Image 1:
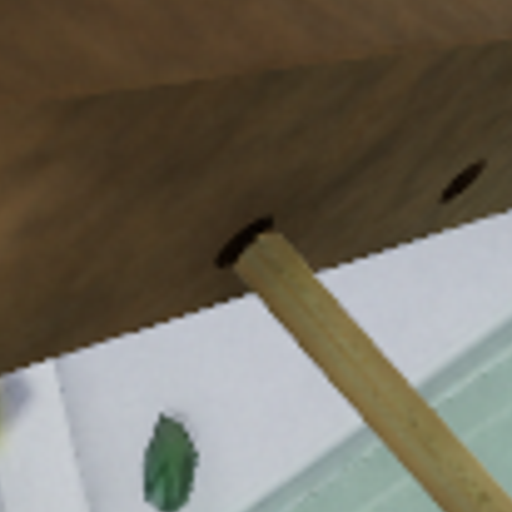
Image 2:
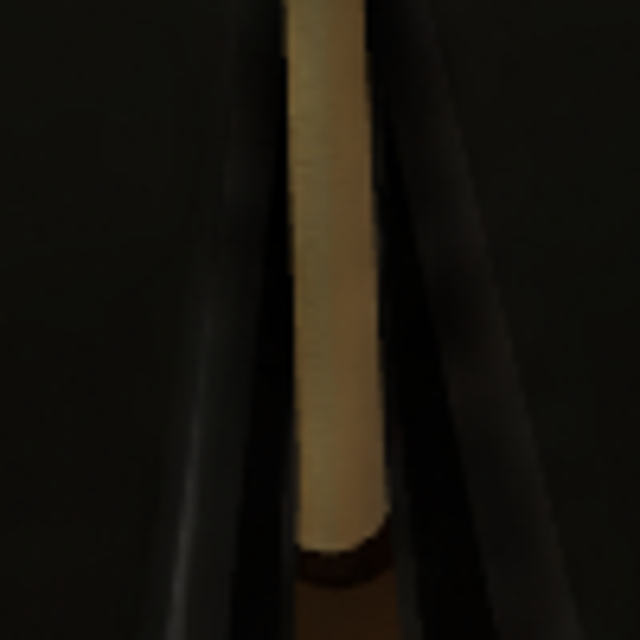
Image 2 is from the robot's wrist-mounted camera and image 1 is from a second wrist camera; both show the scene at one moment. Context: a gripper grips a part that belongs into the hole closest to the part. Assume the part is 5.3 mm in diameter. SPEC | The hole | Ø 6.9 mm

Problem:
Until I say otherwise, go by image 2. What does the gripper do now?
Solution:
It's lined up and straight, so push it straight in.
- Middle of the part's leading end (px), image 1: (253, 247)
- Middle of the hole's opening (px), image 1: (244, 242)
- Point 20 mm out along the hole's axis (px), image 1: (384, 404)
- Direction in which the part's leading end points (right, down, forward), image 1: [-0.66, -0.73, 0.18]
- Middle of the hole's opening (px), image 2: (334, 502)
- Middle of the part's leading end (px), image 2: (328, 491)
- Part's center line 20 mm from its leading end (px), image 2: (323, 265)
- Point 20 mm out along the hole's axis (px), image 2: (326, 291)
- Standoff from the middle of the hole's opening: 0.9 mm
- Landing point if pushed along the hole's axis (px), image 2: (328, 499)
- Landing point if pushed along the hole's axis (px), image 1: (247, 240)
